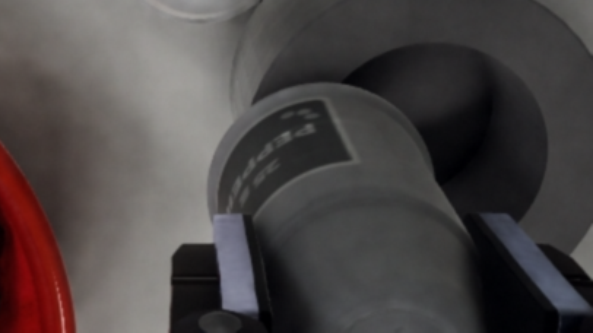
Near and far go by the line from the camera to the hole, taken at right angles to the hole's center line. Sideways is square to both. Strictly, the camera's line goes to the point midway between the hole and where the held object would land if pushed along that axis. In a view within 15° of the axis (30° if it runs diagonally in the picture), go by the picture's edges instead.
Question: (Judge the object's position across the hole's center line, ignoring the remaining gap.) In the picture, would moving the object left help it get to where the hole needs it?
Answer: No

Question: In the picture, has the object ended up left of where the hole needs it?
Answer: Yes
